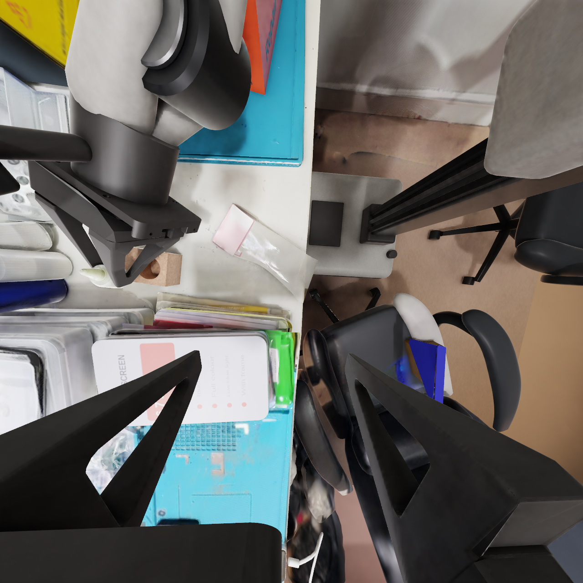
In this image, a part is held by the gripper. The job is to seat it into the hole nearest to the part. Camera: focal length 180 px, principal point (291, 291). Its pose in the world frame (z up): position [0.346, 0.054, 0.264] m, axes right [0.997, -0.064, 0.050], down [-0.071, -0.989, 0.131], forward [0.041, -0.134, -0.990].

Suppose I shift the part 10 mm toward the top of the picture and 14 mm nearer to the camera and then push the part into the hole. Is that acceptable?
No. Tilt the part's rear end 11° toward the bottom of the picture, pivoting on its leading end. Then make that move, and guide it straight in.

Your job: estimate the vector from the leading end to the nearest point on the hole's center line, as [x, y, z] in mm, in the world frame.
[14.6, 10.0, 0.0]

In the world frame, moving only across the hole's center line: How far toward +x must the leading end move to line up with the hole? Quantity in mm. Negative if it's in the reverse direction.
15

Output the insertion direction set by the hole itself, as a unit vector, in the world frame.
[0.00, 0.00, -1.00]

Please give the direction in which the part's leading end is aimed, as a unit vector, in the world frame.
[-0.03, -0.19, -0.98]
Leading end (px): (119, 278)
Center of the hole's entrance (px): (148, 267)
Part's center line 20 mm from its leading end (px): (102, 275)
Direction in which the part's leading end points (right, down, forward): [-0.07, 0.06, 1.00]
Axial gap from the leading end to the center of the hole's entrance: 25 mm
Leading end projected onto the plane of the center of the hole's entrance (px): (137, 276)
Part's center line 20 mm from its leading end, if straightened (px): (101, 279)
